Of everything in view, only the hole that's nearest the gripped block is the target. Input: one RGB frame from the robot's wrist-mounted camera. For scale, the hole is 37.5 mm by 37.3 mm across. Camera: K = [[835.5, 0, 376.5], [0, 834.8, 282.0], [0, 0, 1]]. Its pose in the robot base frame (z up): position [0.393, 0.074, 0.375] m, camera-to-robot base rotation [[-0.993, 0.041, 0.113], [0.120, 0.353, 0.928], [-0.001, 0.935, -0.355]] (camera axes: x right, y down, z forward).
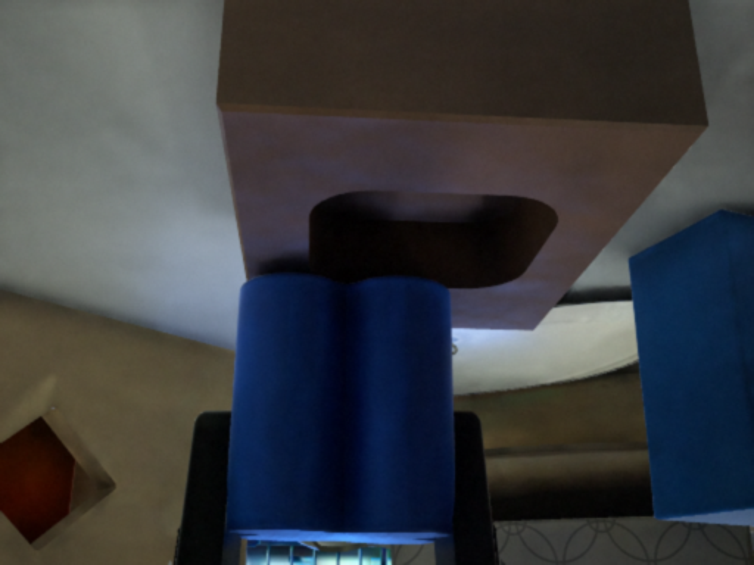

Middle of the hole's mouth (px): [425, 246]
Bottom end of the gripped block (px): [343, 308]
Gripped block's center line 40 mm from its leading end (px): [340, 536]
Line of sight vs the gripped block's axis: 71.3°
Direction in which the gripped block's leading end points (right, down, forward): [0.00, -0.94, 0.35]
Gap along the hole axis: 3 mm
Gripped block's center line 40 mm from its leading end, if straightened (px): [339, 536]
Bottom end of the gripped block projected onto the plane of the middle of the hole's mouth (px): [343, 292]
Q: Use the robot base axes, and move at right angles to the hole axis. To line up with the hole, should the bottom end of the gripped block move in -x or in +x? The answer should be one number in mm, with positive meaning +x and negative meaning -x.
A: -16
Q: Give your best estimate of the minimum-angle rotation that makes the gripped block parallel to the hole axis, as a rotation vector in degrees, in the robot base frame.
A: [0, 0, 0]
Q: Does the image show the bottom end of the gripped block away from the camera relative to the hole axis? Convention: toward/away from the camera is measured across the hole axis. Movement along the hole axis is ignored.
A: Yes
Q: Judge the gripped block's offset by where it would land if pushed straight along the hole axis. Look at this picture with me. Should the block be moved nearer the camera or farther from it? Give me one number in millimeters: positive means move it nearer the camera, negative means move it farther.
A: +22 mm
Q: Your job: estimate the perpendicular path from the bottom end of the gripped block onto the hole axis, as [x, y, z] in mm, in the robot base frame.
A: [-16.4, -19.8, 0.0]
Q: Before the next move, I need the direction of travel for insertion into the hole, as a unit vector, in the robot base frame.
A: [0.00, 0.00, -1.00]
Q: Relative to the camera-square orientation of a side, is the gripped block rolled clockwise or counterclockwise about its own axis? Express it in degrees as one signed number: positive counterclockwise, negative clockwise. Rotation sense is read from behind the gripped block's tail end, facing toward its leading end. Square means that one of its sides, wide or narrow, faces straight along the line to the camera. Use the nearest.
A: -2.5
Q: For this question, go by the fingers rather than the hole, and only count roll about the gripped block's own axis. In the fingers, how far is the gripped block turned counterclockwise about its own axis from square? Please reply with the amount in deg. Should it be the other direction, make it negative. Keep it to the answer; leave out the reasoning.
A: -1.3
